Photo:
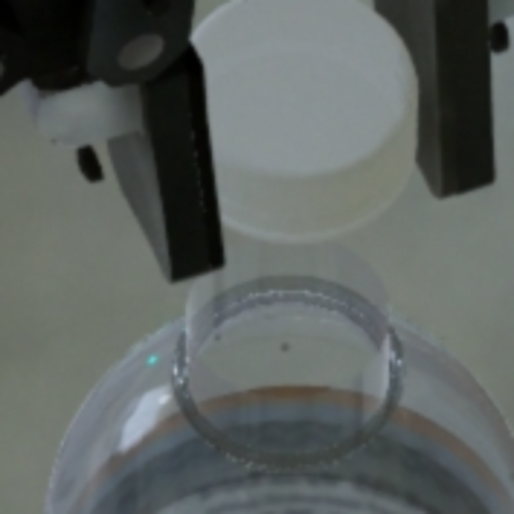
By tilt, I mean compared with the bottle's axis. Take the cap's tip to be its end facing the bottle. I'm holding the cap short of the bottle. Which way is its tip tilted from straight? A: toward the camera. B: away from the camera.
B
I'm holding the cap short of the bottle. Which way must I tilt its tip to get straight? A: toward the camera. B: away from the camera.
A
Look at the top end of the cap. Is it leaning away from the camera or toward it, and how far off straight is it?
Toward the camera, 5 degrees
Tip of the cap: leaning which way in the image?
Left
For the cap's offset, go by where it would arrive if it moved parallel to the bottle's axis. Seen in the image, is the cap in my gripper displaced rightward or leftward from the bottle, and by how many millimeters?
Rightward, 1 mm
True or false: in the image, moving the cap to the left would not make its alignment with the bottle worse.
True
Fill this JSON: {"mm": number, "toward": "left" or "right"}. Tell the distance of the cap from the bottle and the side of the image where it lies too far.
{"mm": 1, "toward": "right"}
